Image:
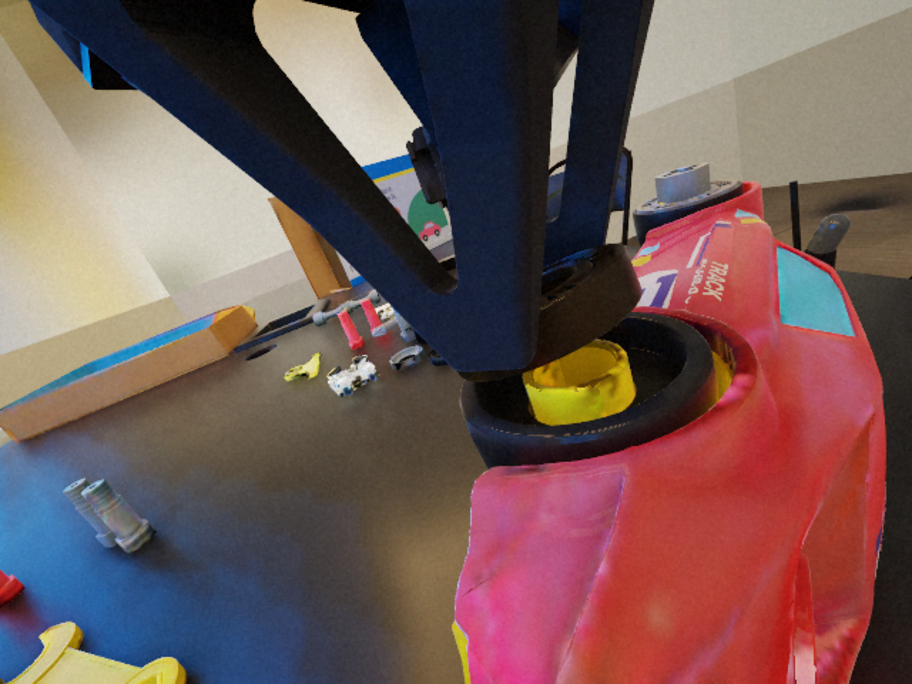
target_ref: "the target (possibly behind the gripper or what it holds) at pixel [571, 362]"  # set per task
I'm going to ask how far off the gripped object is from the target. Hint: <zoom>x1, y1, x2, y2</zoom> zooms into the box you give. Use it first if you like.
<zoom>400, 190, 730, 520</zoom>
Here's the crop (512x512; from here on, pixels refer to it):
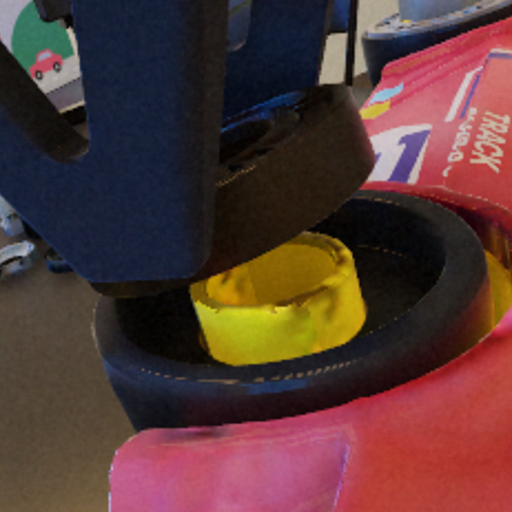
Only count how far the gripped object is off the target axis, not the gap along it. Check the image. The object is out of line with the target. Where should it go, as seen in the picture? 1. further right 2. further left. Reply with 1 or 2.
1
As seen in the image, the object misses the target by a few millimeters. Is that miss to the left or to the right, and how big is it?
To the left, 3 mm
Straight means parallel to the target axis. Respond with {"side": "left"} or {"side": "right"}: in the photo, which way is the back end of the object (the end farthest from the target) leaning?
{"side": "left"}
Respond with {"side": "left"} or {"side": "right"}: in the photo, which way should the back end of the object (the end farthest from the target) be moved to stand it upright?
{"side": "right"}
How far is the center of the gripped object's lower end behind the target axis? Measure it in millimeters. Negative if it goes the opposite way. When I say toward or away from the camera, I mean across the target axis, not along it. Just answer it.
+4
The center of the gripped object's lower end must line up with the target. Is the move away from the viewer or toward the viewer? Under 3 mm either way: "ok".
toward
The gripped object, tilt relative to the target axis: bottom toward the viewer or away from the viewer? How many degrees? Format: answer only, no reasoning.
toward, 6°
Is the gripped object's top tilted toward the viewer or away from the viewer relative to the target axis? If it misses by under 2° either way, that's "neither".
away
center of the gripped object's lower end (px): (222, 216)
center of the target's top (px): (266, 268)
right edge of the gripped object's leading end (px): (370, 148)
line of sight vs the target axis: 62°
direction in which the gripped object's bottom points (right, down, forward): [0.48, 0.85, 0.20]
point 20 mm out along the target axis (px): (224, 118)
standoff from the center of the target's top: 7 mm
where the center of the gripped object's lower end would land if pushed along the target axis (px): (235, 261)
